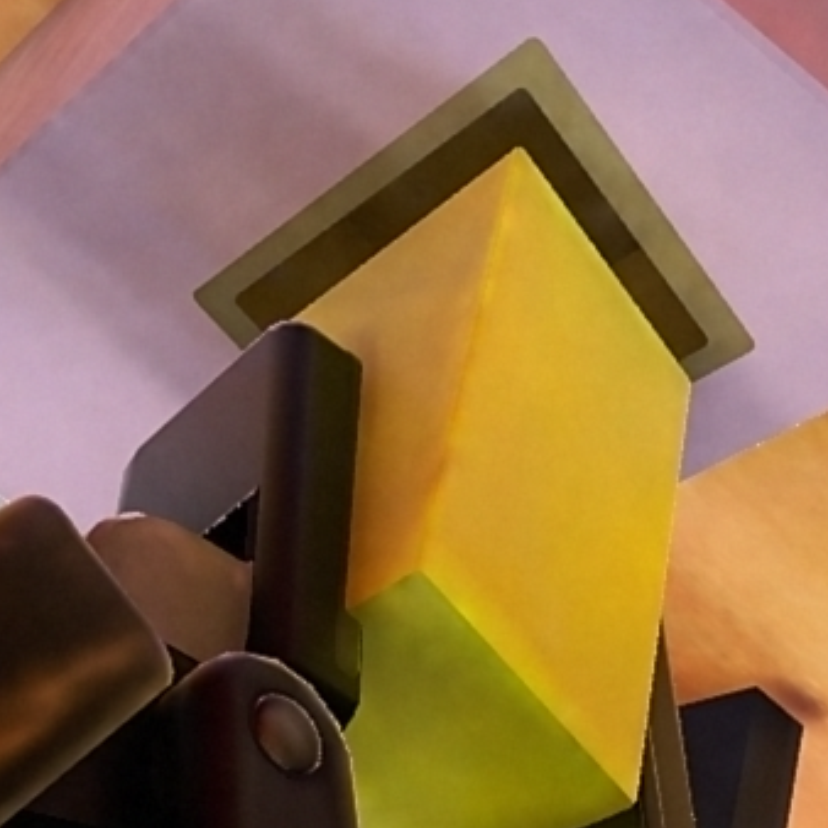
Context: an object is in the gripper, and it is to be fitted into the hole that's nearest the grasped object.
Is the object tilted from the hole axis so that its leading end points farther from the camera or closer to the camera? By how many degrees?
3° farther

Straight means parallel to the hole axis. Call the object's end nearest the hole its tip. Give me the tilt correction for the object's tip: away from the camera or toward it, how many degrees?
Toward the camera, 3°

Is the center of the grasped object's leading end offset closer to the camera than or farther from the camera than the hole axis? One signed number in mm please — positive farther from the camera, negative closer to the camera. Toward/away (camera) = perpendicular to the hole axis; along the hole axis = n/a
0.6

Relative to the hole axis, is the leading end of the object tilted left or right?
left

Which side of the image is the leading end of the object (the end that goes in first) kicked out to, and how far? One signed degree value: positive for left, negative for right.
2°
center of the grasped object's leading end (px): [458, 371]
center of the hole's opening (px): [465, 320]
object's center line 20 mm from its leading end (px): [411, 561]
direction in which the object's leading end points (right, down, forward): [0.15, -0.70, 0.70]
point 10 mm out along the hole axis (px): [438, 410]
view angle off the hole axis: 51°
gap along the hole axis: 5.0 mm
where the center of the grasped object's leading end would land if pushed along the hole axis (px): [471, 326]
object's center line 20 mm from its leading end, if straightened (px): [399, 566]
